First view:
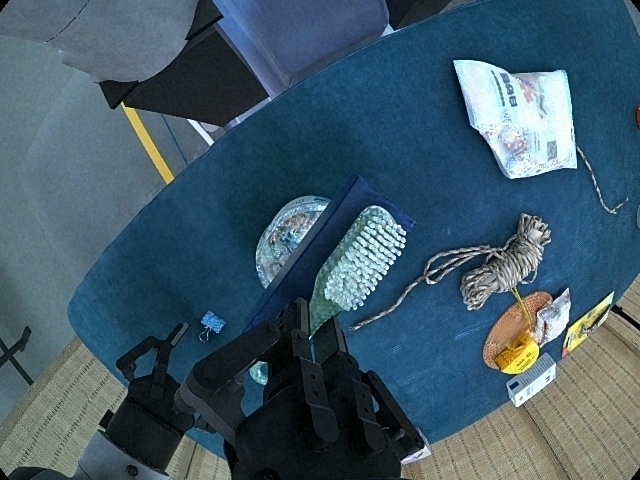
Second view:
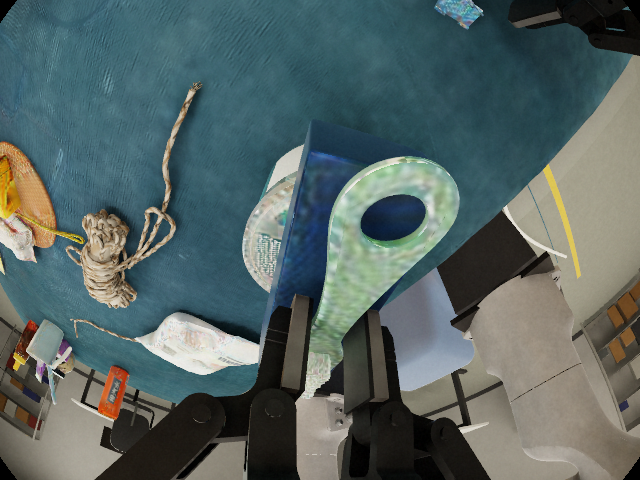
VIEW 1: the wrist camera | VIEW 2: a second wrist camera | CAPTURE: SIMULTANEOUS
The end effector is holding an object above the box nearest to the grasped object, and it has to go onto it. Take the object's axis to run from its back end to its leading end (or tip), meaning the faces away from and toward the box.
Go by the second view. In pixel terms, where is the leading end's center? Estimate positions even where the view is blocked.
(323, 328)

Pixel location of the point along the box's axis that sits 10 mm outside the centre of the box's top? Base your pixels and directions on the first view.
(321, 294)

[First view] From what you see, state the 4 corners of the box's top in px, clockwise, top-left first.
(359, 175), (418, 223), (293, 365), (239, 337)

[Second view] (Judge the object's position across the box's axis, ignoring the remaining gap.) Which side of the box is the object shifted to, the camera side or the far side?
The camera side, 10.8 mm.

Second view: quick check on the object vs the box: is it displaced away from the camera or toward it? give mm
toward the camera, 10.8 mm

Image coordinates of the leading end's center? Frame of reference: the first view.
(318, 310)

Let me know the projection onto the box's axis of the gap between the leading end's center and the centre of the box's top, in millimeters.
13.5 mm

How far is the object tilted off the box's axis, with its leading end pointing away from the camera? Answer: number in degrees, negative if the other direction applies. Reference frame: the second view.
-5

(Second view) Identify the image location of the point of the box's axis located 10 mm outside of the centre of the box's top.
(325, 333)

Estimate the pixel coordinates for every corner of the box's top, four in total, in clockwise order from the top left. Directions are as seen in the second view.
(308, 146), (461, 191), (331, 375), (258, 367)

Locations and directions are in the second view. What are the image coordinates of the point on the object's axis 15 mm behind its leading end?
(322, 361)

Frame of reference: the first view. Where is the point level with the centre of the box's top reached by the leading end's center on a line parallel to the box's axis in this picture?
(317, 300)

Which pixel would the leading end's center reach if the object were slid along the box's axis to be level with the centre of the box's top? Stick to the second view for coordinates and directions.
(322, 302)

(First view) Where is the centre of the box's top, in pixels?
(321, 287)

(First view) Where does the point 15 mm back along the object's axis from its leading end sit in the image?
(320, 321)

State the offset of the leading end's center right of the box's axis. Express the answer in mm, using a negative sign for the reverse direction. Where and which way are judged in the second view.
-1.1

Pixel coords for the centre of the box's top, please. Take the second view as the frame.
(325, 315)
